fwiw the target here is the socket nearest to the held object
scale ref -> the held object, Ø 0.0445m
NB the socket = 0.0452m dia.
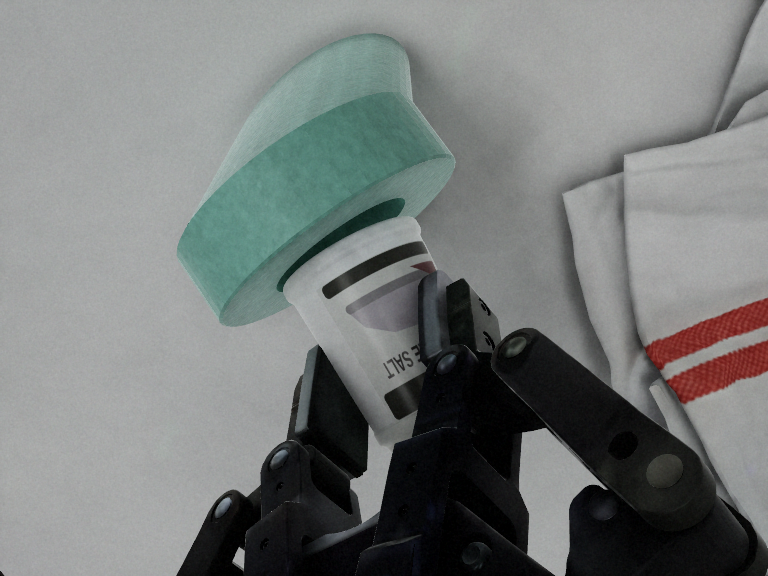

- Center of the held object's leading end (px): (348, 254)
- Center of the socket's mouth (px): (341, 246)
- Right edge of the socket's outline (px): (406, 200)
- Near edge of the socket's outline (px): (331, 231)
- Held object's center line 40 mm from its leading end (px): (415, 375)
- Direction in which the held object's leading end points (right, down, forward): [-0.48, -0.87, 0.14]
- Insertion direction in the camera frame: [-0.58, -0.81, 0.12]
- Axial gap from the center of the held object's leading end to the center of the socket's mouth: 2.4 mm
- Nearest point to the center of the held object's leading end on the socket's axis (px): (346, 252)
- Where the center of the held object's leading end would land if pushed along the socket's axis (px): (344, 247)
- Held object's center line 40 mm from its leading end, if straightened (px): (428, 366)
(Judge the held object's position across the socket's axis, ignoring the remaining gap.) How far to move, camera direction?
3.2 mm toward the camera.
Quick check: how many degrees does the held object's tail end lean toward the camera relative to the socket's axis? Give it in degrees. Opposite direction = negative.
+1
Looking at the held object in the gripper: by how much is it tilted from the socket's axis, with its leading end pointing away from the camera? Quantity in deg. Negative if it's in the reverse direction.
+1
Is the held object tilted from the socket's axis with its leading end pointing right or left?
Right
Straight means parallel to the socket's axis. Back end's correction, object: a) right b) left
a
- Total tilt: 7°
